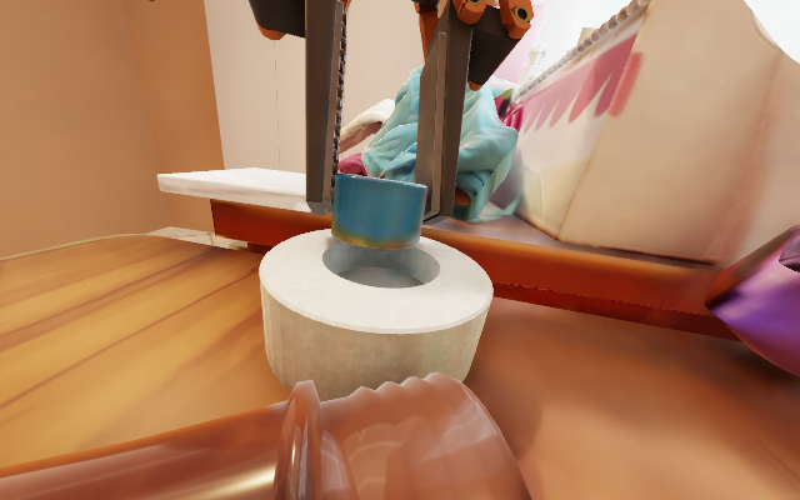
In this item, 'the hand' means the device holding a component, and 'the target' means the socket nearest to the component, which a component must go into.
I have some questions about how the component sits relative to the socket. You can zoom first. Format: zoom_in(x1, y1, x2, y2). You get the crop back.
zoom_in(270, 100, 520, 350)
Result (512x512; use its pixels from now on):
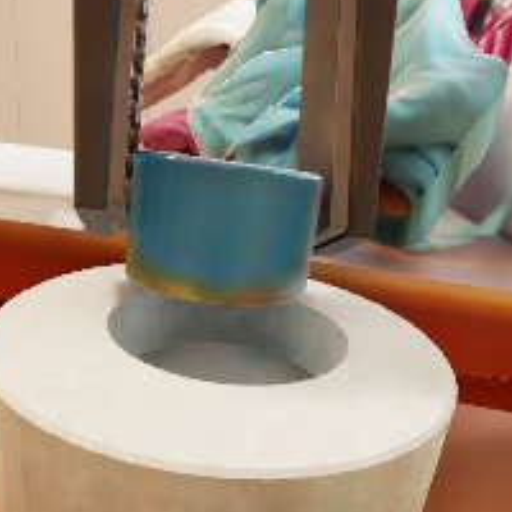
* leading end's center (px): (217,279)
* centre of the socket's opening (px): (231,324)
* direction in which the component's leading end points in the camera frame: [-0.13, 0.95, 0.28]
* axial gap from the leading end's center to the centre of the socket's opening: 3 mm
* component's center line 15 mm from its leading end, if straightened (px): (226,195)
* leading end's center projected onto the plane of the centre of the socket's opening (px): (215,295)

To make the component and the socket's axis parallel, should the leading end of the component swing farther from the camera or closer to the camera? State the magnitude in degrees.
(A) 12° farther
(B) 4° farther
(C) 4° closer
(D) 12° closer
B

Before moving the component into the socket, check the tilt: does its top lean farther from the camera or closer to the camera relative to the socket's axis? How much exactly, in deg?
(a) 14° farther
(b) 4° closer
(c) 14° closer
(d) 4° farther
d

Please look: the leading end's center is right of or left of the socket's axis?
left

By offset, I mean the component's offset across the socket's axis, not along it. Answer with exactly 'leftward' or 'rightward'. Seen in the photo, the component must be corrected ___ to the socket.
rightward

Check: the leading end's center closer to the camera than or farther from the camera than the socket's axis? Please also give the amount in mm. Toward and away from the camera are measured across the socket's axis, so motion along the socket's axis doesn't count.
12 mm farther

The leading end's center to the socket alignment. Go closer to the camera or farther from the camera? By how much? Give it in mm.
12 mm closer
